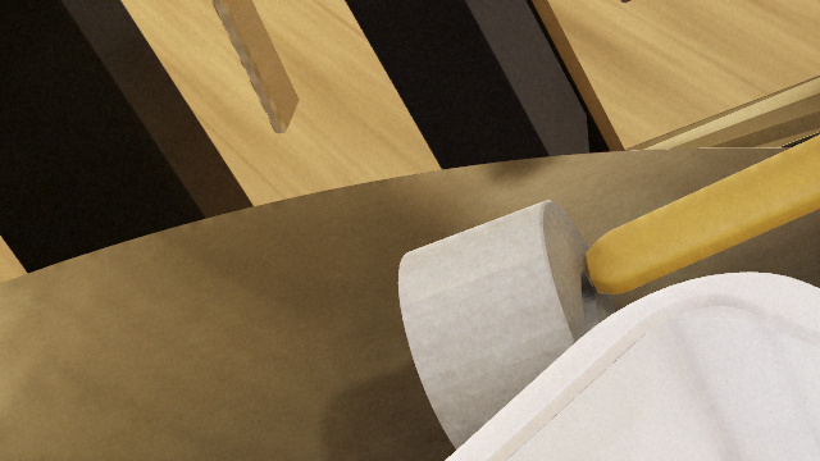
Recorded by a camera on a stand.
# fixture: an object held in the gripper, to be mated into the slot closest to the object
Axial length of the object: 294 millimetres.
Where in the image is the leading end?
(592,272)
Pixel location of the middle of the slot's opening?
(590,310)
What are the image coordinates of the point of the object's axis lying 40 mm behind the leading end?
(760,203)
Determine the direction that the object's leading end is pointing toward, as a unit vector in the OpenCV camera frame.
[-0.90, 0.38, 0.21]
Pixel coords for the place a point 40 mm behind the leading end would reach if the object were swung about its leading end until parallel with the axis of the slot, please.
(761,210)
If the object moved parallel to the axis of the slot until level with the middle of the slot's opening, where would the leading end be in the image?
(584,275)
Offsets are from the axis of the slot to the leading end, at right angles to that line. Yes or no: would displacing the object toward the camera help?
Yes
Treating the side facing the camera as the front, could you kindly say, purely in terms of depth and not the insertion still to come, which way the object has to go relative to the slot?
Toward the front
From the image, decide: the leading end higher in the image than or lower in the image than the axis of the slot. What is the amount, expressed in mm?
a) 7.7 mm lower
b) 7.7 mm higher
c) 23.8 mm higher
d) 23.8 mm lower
b
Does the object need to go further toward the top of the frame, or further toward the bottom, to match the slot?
Further toward the bottom
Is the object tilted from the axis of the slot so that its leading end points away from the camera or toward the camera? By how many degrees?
Toward, 3.5°
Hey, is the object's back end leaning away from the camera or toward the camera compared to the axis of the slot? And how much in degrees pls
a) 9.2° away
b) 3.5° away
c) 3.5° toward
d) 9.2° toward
b
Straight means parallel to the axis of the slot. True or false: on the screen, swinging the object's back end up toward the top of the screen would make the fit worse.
True
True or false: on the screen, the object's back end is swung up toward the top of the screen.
True
